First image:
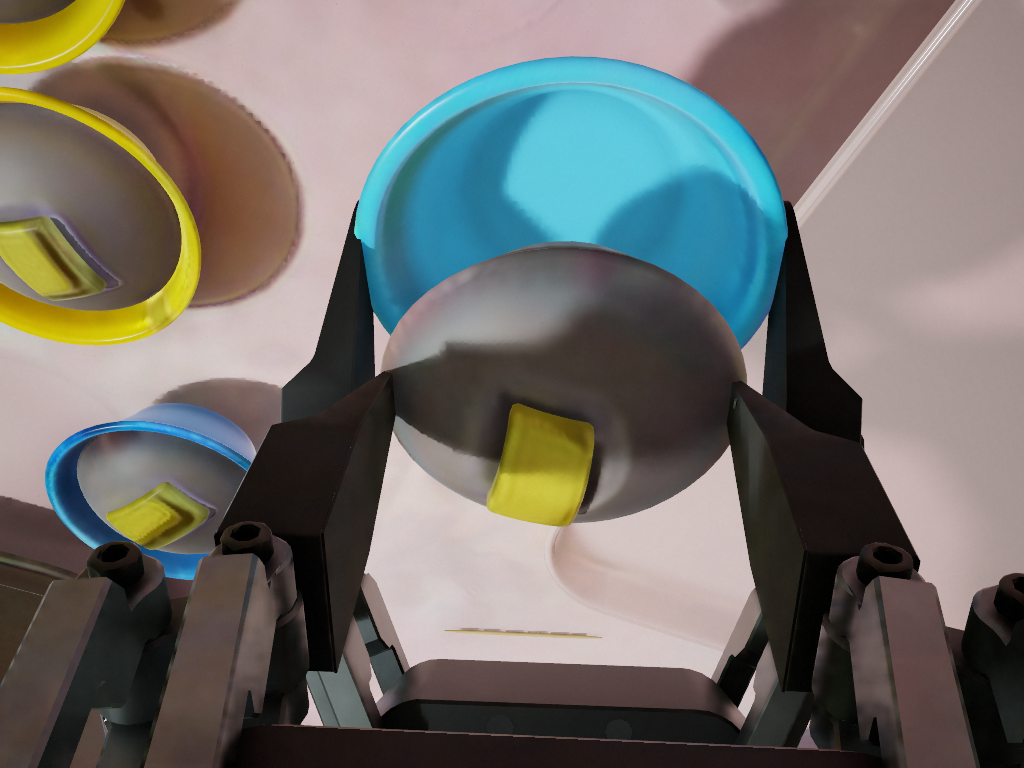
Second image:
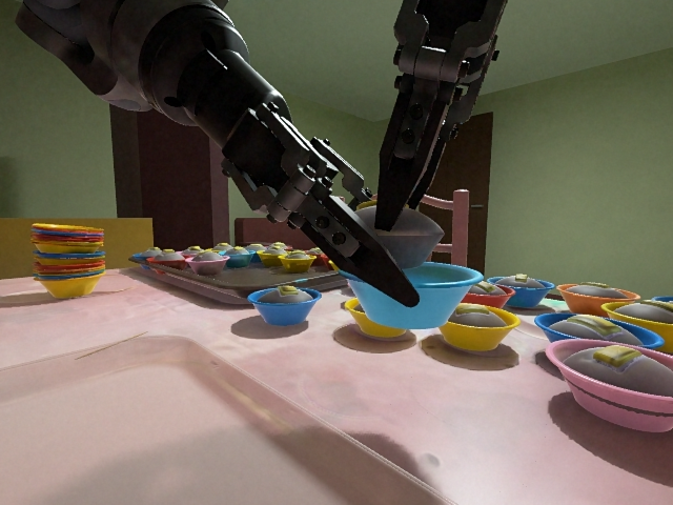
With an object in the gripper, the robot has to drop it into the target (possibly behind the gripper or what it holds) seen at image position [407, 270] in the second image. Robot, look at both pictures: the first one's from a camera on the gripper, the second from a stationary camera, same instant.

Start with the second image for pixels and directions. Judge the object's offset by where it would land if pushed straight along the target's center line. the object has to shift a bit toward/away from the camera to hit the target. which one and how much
toward, 2.3 mm

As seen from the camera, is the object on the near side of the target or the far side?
far

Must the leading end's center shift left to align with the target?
no

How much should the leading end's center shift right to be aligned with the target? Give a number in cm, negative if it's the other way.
1.30
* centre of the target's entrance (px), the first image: [570, 265]
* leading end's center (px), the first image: [565, 330]
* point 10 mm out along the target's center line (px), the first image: [569, 301]
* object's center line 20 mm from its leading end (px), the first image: [563, 406]
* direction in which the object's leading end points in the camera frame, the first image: [0.06, -0.69, 0.72]
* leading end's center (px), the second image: [384, 264]
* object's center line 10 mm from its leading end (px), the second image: [384, 247]
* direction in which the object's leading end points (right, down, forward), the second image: [-0.01, 0.99, 0.11]
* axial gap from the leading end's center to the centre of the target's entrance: 0.23 cm
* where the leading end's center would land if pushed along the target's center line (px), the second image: [384, 268]
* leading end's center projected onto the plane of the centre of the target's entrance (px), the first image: [565, 322]
